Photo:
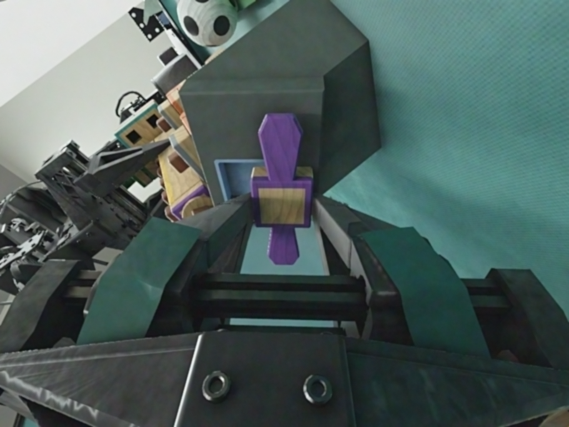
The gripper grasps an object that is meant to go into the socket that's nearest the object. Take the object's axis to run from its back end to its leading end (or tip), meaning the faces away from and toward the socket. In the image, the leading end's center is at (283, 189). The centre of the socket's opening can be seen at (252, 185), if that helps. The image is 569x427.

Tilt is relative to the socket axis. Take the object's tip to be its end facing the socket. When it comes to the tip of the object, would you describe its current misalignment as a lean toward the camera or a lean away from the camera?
Away

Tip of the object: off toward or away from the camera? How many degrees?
Away, 8°

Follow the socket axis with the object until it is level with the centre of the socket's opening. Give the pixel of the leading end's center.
(283, 184)

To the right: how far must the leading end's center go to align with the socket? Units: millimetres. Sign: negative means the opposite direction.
-18.0

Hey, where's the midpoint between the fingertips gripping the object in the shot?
(283, 192)

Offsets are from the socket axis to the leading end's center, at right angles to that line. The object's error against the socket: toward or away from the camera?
Toward
